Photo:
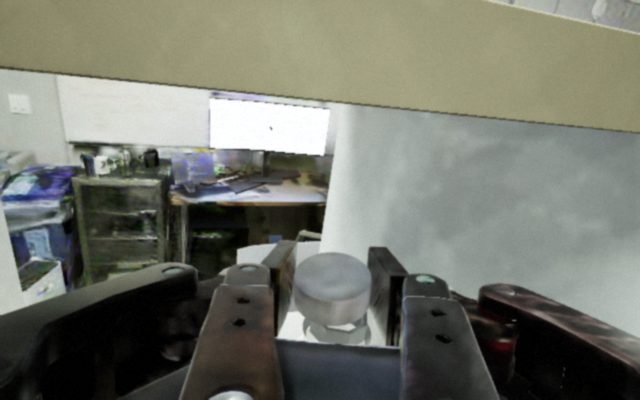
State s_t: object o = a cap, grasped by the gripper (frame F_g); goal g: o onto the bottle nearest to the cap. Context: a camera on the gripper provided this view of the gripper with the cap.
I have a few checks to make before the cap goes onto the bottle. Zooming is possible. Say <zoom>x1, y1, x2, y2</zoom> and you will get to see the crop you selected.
<zoom>260, 250, 410, 400</zoom>
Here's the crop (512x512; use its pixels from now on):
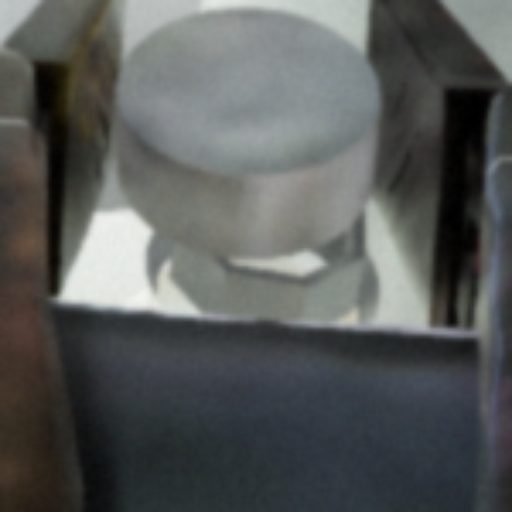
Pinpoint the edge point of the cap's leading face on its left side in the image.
(120, 148)
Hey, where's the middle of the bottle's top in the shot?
(272, 213)
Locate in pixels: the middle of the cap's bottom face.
(245, 164)
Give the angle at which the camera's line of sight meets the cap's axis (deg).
48°
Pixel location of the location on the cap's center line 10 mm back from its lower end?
(247, 90)
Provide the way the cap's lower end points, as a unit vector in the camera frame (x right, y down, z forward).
[-0.01, 0.90, 0.44]
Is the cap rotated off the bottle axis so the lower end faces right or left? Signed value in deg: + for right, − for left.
6
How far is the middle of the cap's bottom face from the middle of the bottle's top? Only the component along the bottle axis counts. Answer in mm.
7.9 mm
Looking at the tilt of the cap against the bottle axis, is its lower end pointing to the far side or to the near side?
Far side
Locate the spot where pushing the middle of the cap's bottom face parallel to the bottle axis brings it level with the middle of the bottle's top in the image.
(235, 222)
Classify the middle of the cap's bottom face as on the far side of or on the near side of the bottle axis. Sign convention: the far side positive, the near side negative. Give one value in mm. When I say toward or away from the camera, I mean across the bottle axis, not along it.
-2.8
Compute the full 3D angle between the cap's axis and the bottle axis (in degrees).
8°
